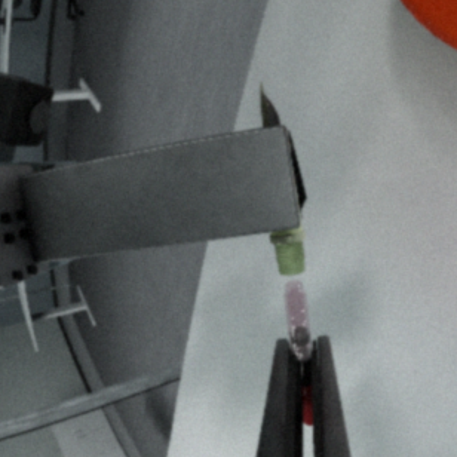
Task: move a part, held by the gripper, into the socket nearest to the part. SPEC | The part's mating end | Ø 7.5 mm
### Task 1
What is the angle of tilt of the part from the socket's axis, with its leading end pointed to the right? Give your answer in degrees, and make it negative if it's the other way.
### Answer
0
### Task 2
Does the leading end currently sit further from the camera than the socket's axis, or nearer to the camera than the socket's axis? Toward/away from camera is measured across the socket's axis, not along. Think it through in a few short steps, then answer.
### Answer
Leading end at (293, 285), socket at (292, 272)
Gap along the axis ≈ 2.5 mm
Pushed straight in, it lands at (292, 277)
Its miss has a component of 5.9 px nearer to the camera
Scale that way ≈ 0.81 px/mm
Offset = 5.9 / 0.81 = 7.3 mm
Answer: nearer
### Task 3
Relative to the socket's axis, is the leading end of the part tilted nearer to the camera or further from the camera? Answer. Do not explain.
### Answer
nearer
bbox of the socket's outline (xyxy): [281, 269, 303, 275]
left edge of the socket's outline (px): (281, 273)
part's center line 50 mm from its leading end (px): (306, 389)
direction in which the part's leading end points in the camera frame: [-0.12, -0.88, -0.46]
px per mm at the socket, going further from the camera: 0.8
